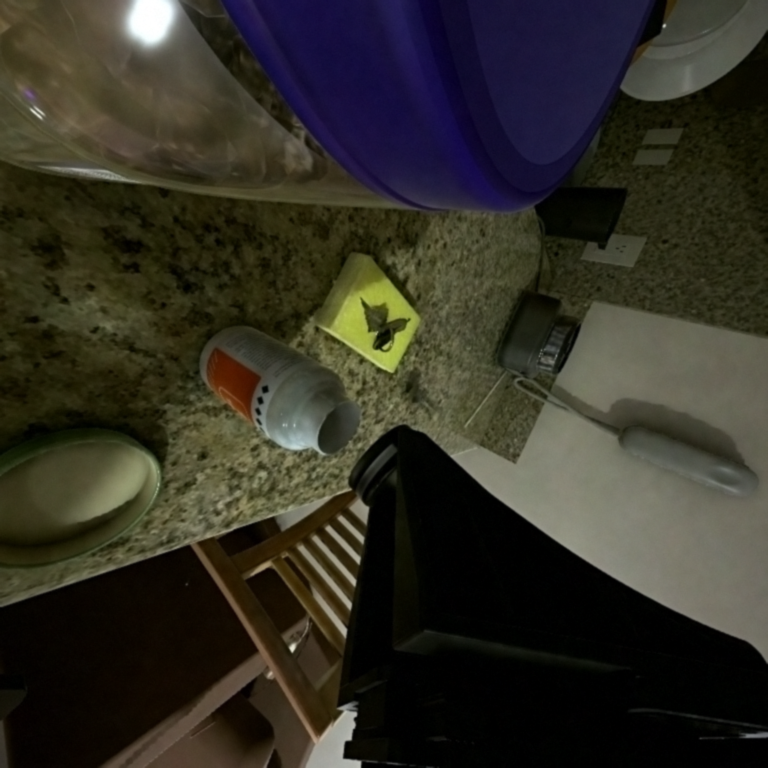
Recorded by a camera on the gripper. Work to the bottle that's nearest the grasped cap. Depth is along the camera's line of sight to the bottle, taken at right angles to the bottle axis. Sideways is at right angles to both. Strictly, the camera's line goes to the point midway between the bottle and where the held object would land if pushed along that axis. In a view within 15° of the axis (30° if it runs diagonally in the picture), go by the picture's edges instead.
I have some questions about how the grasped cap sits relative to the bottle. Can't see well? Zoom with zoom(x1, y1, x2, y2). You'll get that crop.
zoom(230, 360, 410, 540)
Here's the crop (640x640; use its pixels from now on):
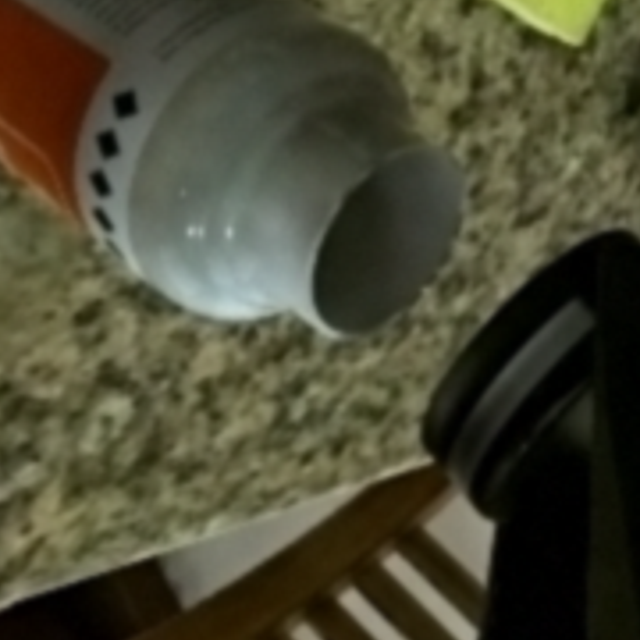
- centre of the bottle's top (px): [391, 242]
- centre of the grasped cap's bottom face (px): [531, 339]
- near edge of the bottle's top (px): [334, 204]
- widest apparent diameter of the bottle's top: 223 px
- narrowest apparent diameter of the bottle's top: 125 px
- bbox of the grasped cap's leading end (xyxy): [417, 225, 634, 450]
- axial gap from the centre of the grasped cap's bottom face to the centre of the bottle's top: 25 mm
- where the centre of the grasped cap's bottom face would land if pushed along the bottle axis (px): [406, 256]
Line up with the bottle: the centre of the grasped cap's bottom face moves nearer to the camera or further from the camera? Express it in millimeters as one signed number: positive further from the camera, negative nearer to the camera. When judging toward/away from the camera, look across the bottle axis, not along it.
-5
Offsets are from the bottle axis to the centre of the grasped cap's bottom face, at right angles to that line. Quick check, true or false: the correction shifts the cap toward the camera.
True
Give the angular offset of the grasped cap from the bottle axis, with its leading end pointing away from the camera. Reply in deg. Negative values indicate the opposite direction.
-10
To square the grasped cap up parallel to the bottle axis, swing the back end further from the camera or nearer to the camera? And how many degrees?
10° nearer
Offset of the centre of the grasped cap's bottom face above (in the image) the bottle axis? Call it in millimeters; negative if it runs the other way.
0
